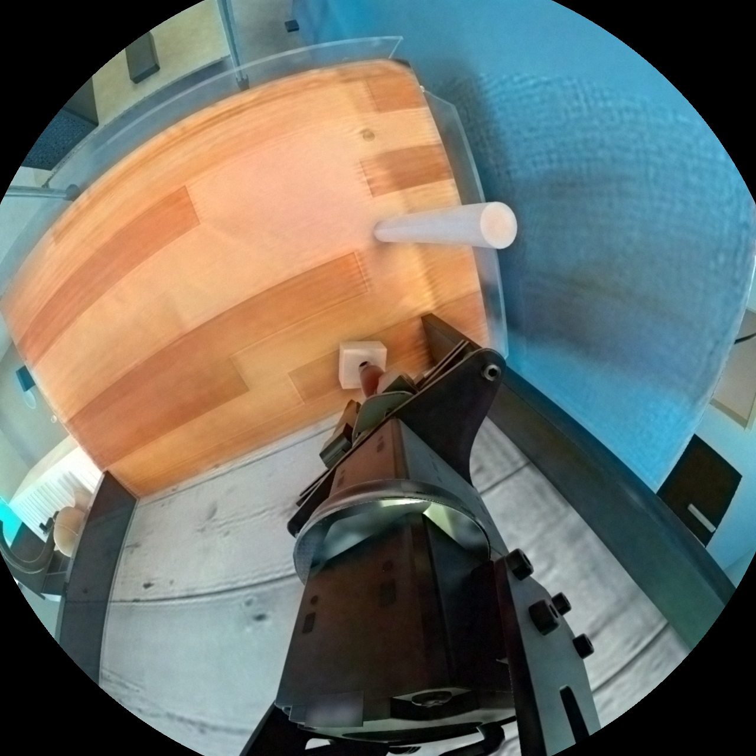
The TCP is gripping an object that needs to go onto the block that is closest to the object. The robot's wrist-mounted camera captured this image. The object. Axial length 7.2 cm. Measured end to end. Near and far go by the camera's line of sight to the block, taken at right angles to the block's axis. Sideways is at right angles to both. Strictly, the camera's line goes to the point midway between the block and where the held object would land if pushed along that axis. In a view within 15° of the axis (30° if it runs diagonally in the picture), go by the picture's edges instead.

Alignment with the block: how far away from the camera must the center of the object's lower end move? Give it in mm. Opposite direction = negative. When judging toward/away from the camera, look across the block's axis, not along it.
-4

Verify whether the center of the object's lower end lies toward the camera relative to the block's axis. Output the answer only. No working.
no

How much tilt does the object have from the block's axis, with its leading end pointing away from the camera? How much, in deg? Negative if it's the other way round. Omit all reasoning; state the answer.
4

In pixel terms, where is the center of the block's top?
[364, 369]

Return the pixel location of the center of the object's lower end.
[371, 376]

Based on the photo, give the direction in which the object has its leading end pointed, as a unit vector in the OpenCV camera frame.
[-0.20, -0.40, 0.89]

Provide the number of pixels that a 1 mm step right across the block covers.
1.5

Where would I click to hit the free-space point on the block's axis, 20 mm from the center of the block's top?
[372, 382]

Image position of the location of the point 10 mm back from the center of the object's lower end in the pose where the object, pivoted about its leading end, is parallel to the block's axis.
[376, 383]

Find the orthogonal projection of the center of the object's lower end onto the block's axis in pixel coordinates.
[367, 373]
